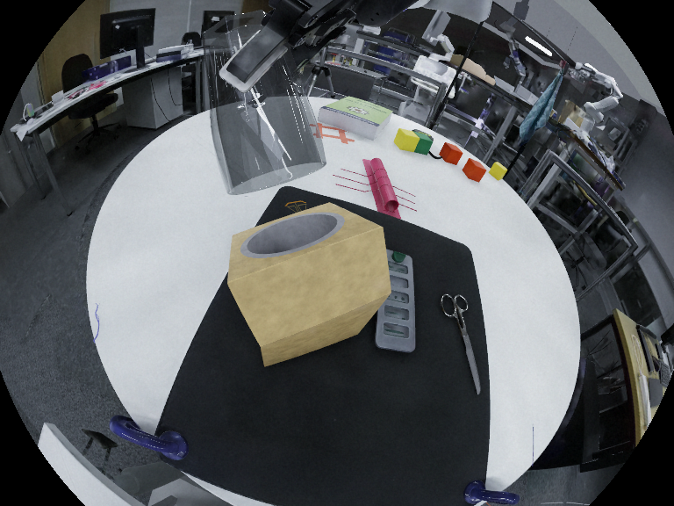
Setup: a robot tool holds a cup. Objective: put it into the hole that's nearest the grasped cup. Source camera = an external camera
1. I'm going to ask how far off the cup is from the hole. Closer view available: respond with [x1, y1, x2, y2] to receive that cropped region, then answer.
[40, 20, 390, 370]
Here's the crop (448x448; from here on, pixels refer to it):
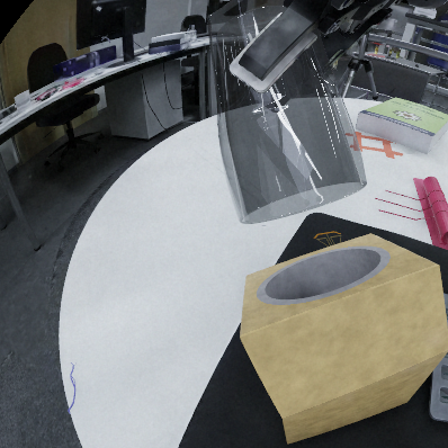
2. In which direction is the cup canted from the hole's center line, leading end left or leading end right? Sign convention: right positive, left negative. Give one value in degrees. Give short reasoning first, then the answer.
Leading end at (302, 200)
50 mm back along its center line: (280, 118)
If it were straight, that would be at (281, 118)
The difference has a component of 0.7 px left
At about 1.79 px/mm, that's 0.7 / 1.79 = 0.4 mm
Its rear end leans asin(0.4 / 50) = 0° that way
Answer: 0
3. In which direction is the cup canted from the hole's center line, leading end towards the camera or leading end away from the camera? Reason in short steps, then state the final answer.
If it were straight, the cup would be seen about 85° from end-on
It's seen about 82° from end-on
Its rear end leans 85 - 82 = 3° towards the camera, so its leading end points away from the camera
Answer: away
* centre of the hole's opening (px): (321, 270)
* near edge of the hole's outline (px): (328, 292)
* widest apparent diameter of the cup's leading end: 134 px
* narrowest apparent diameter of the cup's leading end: 20 px
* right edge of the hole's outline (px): (378, 253)
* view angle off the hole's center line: 72 deg
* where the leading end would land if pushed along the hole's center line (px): (324, 276)
